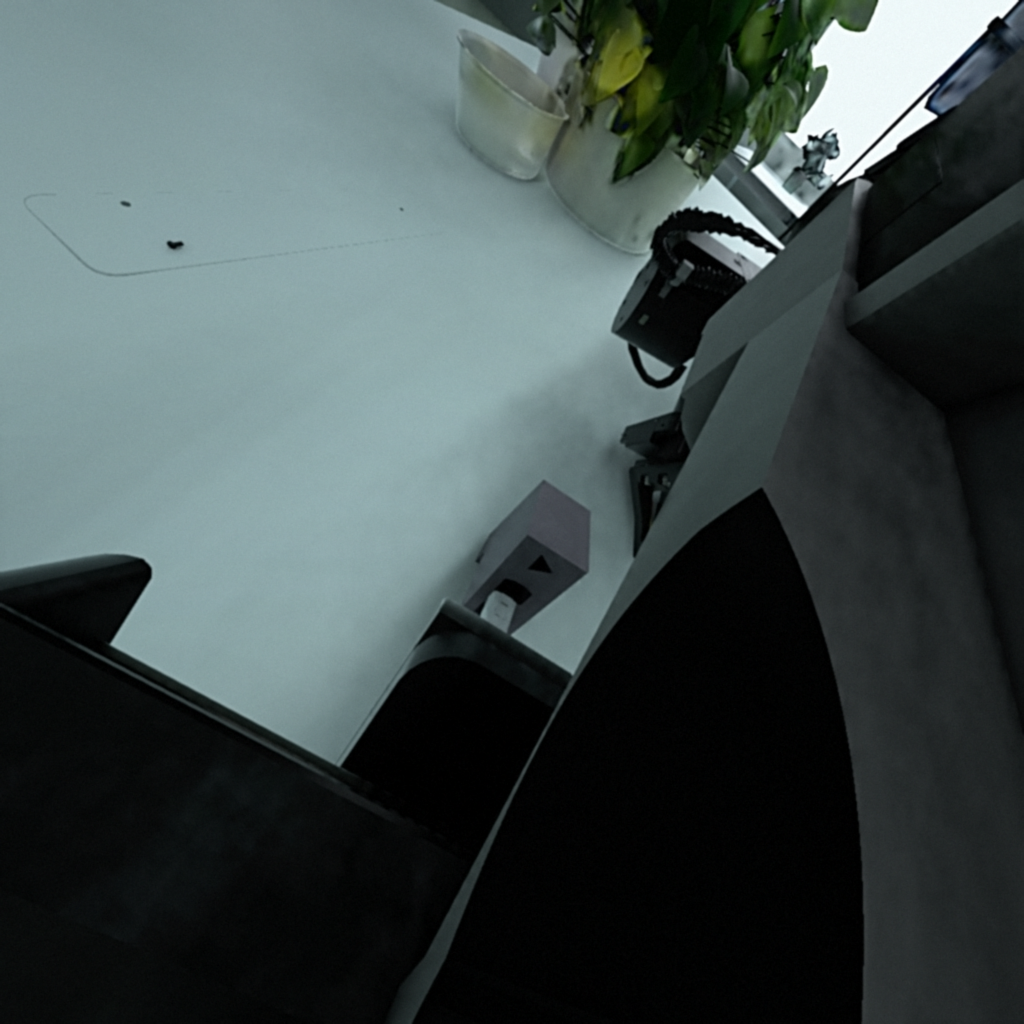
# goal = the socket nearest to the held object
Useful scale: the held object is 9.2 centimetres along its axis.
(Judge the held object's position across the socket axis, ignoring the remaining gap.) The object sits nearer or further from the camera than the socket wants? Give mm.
Further, 2.9 mm.
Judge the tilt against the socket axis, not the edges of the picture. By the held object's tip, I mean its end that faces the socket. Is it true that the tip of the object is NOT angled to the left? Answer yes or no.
yes
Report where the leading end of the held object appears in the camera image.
(502, 600)
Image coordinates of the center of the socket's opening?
(513, 591)
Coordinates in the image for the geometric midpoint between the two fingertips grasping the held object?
(487, 642)
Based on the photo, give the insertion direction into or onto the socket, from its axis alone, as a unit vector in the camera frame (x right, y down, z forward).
[0.22, -0.55, 0.81]
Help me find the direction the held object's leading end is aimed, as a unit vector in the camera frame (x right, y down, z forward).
[0.29, -0.58, 0.76]
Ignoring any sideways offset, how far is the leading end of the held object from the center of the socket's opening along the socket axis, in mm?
3.6 mm
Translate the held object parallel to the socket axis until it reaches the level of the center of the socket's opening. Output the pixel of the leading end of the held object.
(504, 593)
